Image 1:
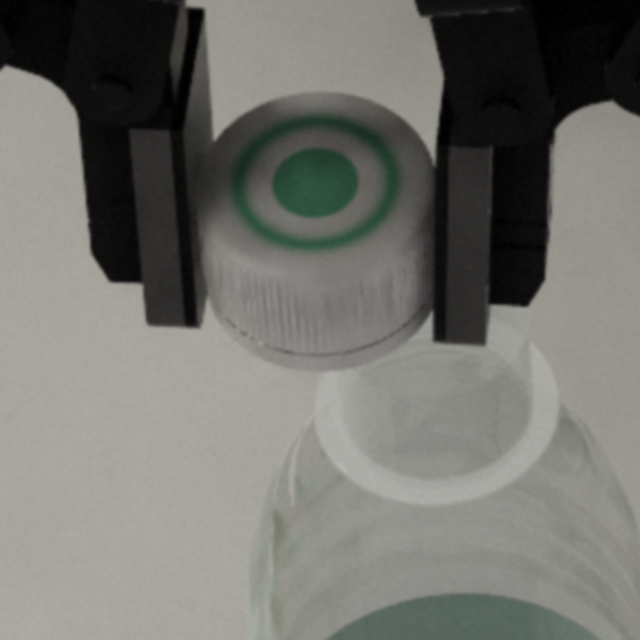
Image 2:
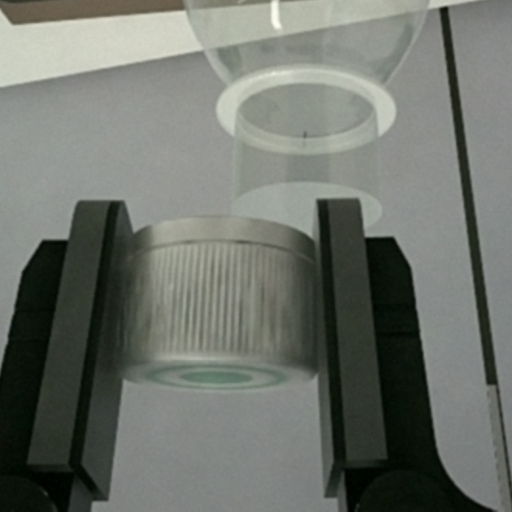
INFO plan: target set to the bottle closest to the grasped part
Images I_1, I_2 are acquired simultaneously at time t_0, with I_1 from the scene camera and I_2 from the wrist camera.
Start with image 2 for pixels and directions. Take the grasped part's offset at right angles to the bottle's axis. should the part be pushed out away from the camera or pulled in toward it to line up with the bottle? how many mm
pushed out away from the camera, 1 mm
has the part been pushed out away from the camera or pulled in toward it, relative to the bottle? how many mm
pulled in toward the camera, 1 mm
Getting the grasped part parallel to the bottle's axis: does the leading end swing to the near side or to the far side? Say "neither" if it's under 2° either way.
neither
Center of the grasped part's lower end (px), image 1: (324, 276)
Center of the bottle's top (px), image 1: (431, 319)
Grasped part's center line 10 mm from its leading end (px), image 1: (320, 229)
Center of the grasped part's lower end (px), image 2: (223, 246)
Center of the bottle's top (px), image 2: (306, 212)
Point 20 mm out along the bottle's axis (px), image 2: (307, 338)
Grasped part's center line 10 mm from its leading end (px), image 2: (219, 310)
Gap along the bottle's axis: 6 mm
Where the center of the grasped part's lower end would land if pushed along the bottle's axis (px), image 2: (225, 208)
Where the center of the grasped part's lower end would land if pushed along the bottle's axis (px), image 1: (326, 307)
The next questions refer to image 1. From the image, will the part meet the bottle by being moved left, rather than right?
No
